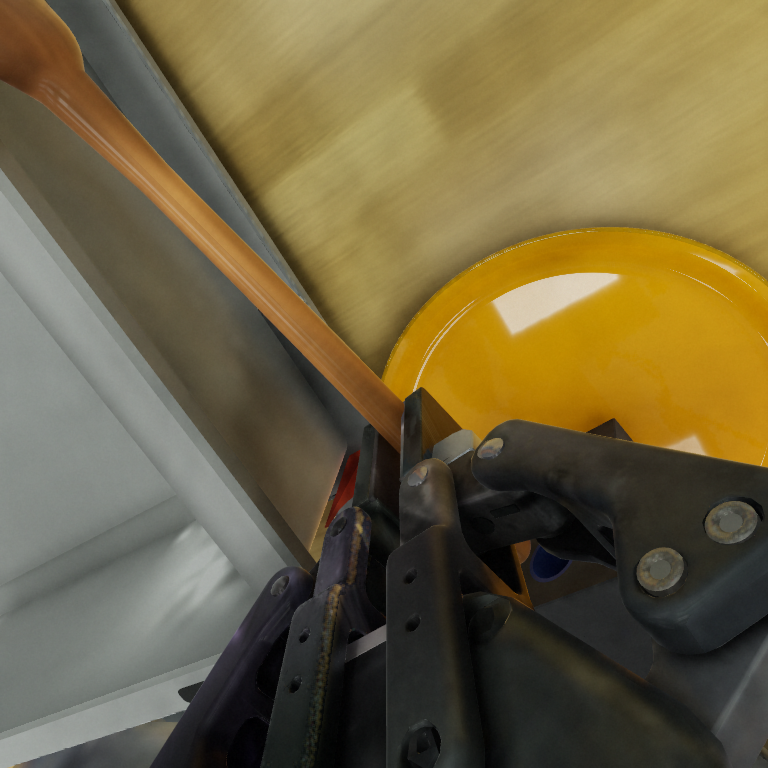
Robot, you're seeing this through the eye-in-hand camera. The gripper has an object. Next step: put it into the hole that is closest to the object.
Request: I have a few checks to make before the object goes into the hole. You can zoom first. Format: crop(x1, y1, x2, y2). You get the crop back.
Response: crop(440, 470, 650, 680)
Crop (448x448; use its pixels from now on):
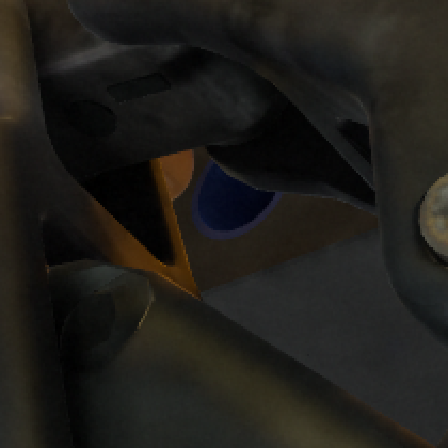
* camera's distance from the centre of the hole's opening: 21.0 cm
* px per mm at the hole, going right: 6.4
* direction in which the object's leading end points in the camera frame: [0.65, 0.68, 0.34]
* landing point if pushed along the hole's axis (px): (238, 246)

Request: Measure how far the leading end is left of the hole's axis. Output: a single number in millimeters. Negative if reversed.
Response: 6.7

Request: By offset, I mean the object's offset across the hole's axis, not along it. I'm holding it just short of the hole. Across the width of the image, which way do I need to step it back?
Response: To the right.
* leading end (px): (177, 178)

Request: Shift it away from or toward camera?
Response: Away

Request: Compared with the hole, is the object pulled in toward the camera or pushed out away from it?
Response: Pulled in
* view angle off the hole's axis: 58°
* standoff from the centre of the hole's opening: 14.6 mm
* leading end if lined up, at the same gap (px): (183, 118)

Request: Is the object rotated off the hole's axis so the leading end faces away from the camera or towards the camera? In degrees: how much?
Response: 10° away

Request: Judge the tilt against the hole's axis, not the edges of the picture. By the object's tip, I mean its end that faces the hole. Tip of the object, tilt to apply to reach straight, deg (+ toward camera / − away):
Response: 10°
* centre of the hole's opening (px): (240, 182)
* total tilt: 10°
